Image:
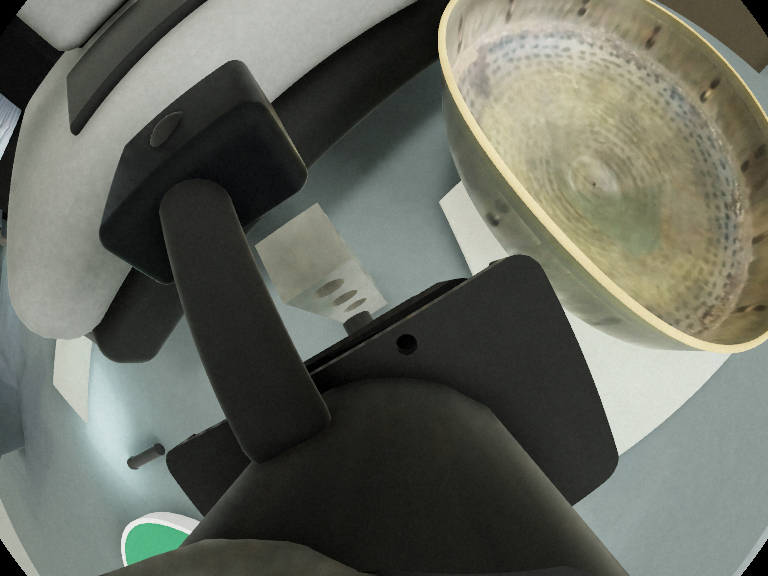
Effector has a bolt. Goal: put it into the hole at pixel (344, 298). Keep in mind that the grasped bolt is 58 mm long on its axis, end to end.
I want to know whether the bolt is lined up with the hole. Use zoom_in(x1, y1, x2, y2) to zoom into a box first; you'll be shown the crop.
zoom_in(300, 270, 400, 370)
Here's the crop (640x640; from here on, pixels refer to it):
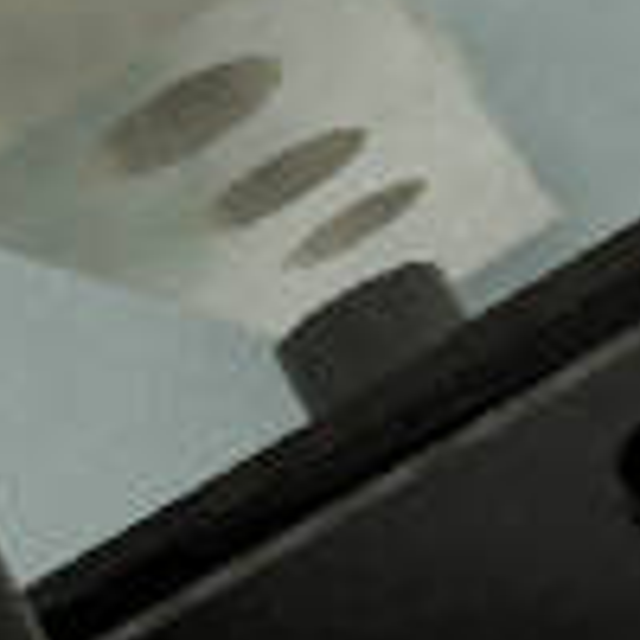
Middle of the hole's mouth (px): x=283, y=181
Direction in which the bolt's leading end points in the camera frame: [-0.51, -0.82, 0.28]
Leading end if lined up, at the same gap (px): x=372, y=329
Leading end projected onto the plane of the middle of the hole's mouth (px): x=261, y=155

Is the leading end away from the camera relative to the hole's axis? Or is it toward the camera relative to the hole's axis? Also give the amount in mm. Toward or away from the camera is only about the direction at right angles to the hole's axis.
Unclear from this view: somewhere between 19.0 mm toward and 9.0 mm toward. A closer look or another angle would help.

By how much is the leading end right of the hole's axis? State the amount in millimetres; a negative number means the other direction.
-0.5
